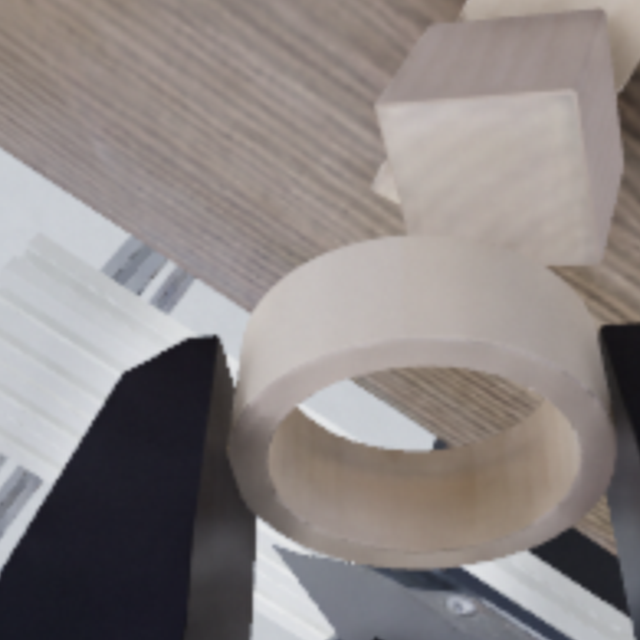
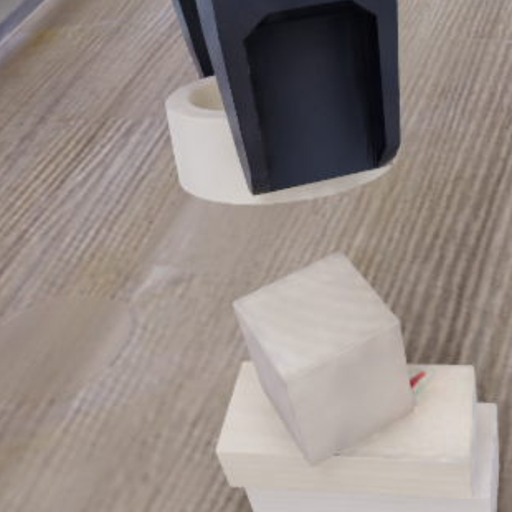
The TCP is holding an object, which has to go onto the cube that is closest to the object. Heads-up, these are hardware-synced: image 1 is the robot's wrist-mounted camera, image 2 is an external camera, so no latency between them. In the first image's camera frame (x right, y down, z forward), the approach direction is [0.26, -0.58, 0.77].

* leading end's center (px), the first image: (420, 365)
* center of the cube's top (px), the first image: (488, 188)
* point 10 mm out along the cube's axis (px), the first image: (474, 223)
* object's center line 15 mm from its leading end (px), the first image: (424, 469)
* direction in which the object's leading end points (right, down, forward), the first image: [-0.02, -0.70, 0.71]
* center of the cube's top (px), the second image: (313, 310)
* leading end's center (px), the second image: (288, 165)
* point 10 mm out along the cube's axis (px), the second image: (305, 277)
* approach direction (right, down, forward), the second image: [0.16, 0.71, 0.69]
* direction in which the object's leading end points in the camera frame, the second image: [0.10, 0.89, 0.44]
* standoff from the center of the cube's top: 0.0385 m
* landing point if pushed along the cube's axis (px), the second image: (323, 307)
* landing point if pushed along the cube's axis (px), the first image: (487, 200)
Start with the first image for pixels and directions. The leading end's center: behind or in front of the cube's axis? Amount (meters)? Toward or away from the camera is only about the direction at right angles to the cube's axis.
behind, 0.0020 m
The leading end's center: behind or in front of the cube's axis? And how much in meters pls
behind, 0.0020 m
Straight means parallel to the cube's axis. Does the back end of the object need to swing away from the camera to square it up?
No
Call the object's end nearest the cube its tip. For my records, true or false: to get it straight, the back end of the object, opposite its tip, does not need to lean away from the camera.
True
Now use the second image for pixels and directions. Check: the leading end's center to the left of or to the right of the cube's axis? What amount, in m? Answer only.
right, 0.0021 m
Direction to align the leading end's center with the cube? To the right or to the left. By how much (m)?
left, 0.0021 m
